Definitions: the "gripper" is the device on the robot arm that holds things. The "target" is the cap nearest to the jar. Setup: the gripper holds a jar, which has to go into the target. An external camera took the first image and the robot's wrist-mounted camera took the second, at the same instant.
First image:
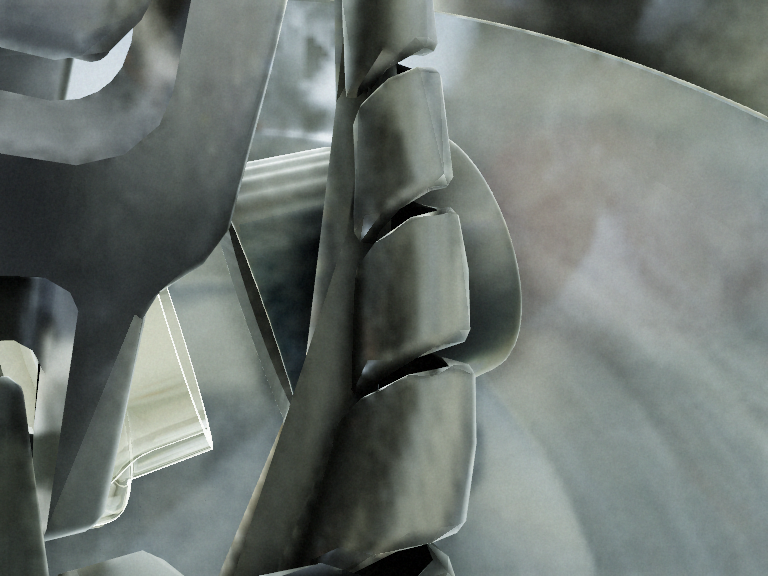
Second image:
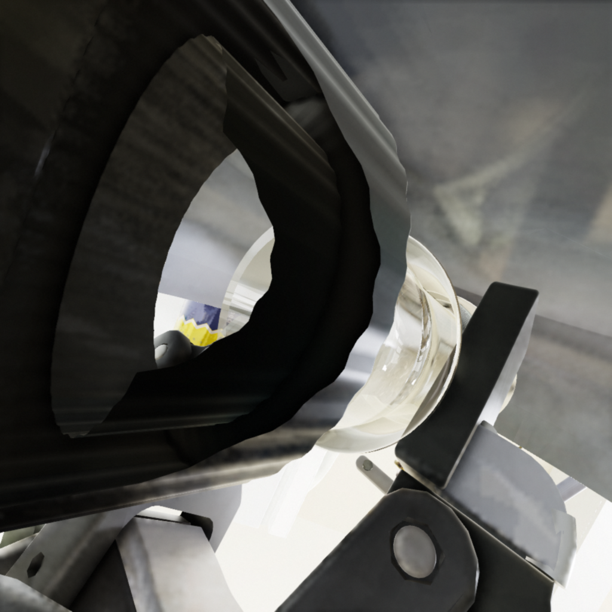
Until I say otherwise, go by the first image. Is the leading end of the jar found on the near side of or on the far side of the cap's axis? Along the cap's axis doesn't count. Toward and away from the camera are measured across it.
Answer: Near side
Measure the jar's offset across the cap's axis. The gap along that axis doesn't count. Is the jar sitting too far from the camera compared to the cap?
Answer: No
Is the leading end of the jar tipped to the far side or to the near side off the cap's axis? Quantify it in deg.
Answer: 1 deg to the far side
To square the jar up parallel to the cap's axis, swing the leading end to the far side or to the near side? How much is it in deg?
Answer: 1 deg to the near side
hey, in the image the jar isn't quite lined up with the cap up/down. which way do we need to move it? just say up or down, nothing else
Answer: down
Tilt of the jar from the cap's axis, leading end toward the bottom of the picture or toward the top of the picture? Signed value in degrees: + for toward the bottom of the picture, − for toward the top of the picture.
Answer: 2
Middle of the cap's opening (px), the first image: x=254, y=319
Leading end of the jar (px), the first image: x=177, y=332
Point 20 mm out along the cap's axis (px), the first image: x=112, y=367
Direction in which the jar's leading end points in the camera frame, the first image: [0.91, -0.28, 0.31]
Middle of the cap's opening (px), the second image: x=230, y=273
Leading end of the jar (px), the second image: x=284, y=312
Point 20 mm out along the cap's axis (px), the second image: x=328, y=308
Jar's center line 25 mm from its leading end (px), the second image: x=364, y=338
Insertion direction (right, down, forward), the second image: [-0.64, -0.22, -0.73]
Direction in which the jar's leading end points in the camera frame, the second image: [-0.62, -0.24, -0.75]
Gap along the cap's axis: 10.5 mm
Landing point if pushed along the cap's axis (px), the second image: x=223, y=294
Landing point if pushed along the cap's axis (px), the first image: x=251, y=307
